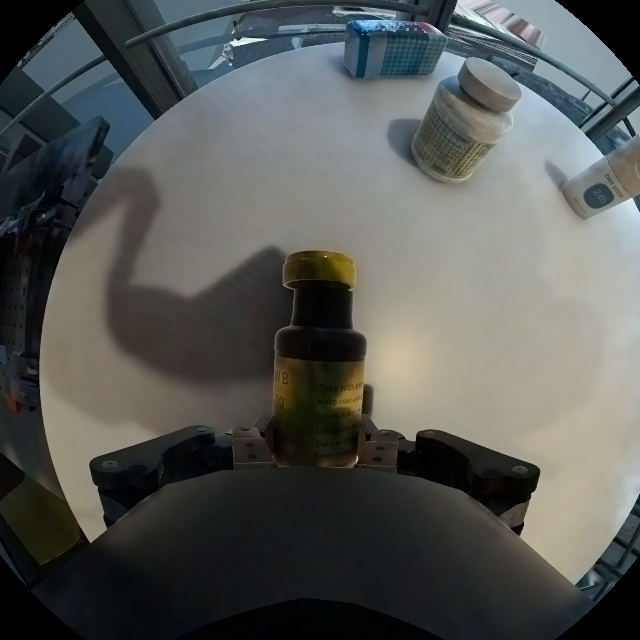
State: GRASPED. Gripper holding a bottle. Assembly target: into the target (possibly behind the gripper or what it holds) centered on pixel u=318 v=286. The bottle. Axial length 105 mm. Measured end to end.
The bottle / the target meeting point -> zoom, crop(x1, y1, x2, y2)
crop(180, 210, 510, 540)
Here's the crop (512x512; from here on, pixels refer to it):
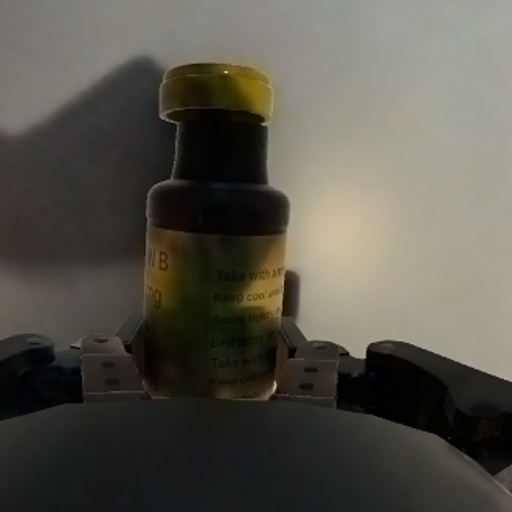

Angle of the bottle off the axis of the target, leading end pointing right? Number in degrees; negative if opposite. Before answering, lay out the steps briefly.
Leading end at (223, 126)
50 mm back along its center line: (215, 269)
If it were straight, that would be at (217, 270)
The difference has a component of 2.3 px left
At about 2.87 px/mm, that's 2.3 / 2.87 = 0.8 mm
Its tail end leans asin(0.8 / 50) = 1° that way, so its leading end points right
=> +1
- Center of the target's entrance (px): (215, 118)
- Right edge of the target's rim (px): (265, 120)
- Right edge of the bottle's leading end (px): (269, 129)
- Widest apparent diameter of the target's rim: 100 px
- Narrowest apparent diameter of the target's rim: 18 px
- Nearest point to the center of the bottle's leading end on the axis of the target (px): (214, 128)
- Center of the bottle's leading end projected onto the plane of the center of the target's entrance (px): (223, 116)
